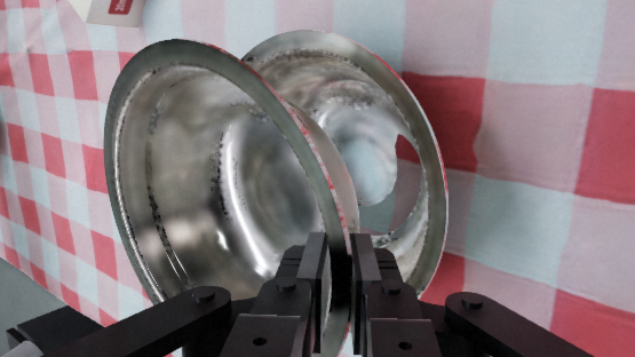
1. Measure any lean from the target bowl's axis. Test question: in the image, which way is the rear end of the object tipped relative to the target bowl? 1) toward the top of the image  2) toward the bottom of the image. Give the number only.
2
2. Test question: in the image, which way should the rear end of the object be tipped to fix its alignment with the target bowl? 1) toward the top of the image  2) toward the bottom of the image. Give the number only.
1
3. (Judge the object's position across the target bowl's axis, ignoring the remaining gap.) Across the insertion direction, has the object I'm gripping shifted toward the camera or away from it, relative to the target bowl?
It has shifted away from the camera.
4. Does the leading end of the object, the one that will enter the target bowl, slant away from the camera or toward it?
toward
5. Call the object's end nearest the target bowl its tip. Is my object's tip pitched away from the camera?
No.
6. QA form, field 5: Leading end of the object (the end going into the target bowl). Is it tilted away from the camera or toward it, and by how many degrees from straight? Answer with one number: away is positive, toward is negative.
-2°
